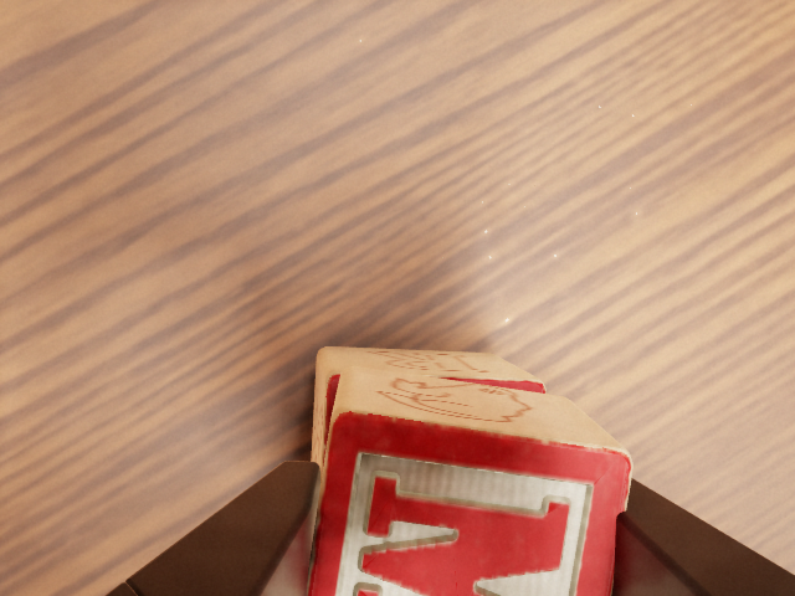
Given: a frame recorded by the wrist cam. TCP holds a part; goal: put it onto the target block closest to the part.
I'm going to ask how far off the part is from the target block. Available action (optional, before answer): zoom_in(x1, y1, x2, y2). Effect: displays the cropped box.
zoom_in(220, 156, 660, 596)
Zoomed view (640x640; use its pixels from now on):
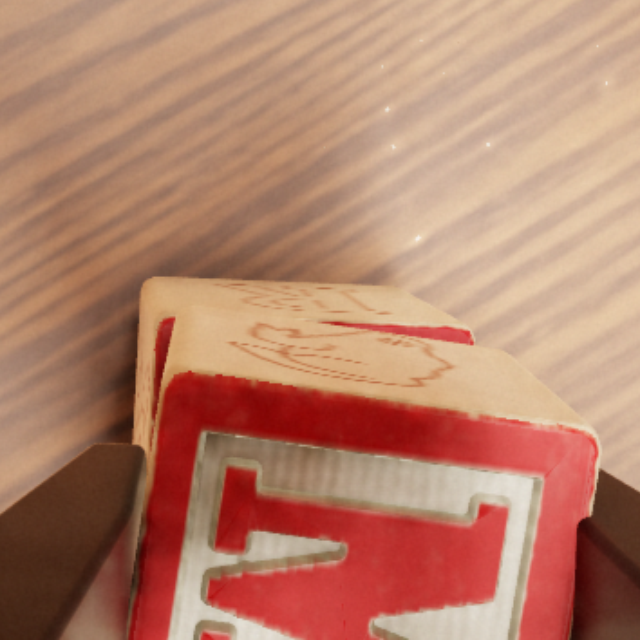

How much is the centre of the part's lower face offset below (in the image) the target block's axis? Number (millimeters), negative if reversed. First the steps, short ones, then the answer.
Leading end at (320, 492), target block at (309, 481)
Gap along the axis ≈ 4.6 mm
Pushed straight on, it lands at (312, 478)
Its miss has a component of 2.5 px up in the image
Scale that way ≈ 10.75 px/mm
Offset = 2.5 / 10.75 = 0.2 mm
Answer: -0.2

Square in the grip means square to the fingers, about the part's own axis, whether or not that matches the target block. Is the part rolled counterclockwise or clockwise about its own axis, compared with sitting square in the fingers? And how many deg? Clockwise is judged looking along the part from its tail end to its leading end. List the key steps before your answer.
Across its leading end, its midline runs from (153, 468) to (487, 515)
Square in the fingers, that would run from (151, 487) to (489, 496)
So it's rolled about 6° clockwise
Answer: Clockwise, 6 deg

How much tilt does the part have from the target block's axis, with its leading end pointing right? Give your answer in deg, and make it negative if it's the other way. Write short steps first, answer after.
Leading end at (320, 492)
20 mm back along its center line: (340, 567)
If it were straight, that would be at (366, 564)
The difference has a component of 26.4 px left
At about 13.29 px/mm, that's 26.4 / 13.29 = 2.0 mm
Its tail end leans asin(2.0 / 20) = 6° that way, so its leading end points right
Answer: 6

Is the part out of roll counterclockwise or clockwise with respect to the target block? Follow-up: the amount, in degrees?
Clockwise, 5 deg
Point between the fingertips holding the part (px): (307, 514)
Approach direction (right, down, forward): [-0.13, -0.06, 0.99]
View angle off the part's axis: 16 deg
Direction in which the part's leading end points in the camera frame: [-0.03, -0.07, 1.00]
